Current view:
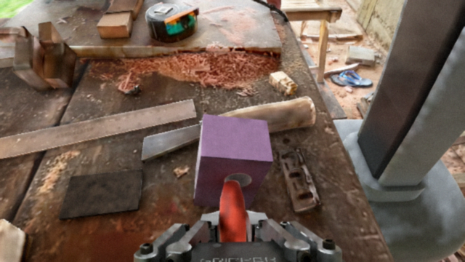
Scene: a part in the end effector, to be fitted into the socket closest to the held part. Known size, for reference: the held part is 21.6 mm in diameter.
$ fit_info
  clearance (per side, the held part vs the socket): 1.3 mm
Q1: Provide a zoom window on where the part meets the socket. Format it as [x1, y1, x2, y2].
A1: [190, 150, 300, 260]
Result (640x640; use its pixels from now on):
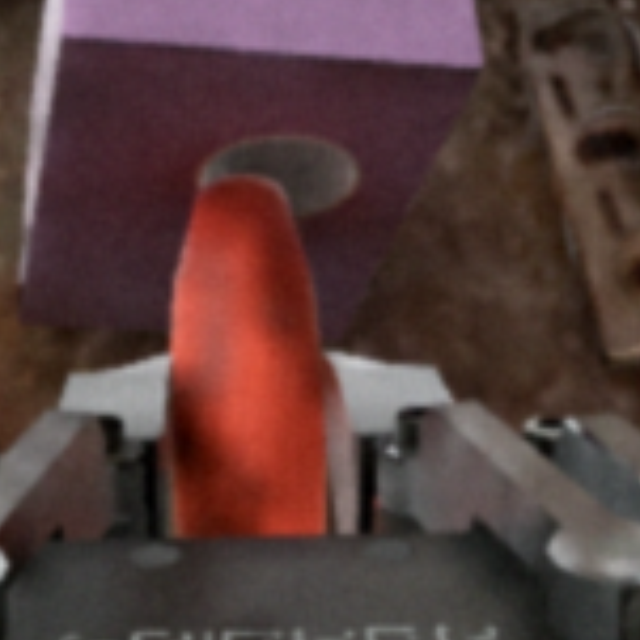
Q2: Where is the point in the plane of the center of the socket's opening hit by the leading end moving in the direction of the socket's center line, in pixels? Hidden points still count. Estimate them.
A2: [240, 180]
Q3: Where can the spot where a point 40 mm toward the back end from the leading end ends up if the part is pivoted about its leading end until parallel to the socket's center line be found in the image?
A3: [249, 451]
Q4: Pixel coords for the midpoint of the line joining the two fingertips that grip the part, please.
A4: [245, 363]
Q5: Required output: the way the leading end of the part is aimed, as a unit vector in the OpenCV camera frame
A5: [-0.03, -0.76, 0.65]
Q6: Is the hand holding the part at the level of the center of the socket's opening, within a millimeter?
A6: no
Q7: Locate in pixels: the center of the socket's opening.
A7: [277, 179]
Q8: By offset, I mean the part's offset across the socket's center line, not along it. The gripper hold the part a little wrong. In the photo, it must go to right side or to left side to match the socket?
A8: Right side
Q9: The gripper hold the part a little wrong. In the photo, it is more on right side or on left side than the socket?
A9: Left side
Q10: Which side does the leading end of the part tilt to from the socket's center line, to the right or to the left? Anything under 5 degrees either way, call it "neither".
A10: neither
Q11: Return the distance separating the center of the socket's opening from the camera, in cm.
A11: 24.5 cm
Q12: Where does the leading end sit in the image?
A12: [240, 196]
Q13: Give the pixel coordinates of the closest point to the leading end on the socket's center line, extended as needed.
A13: [278, 195]
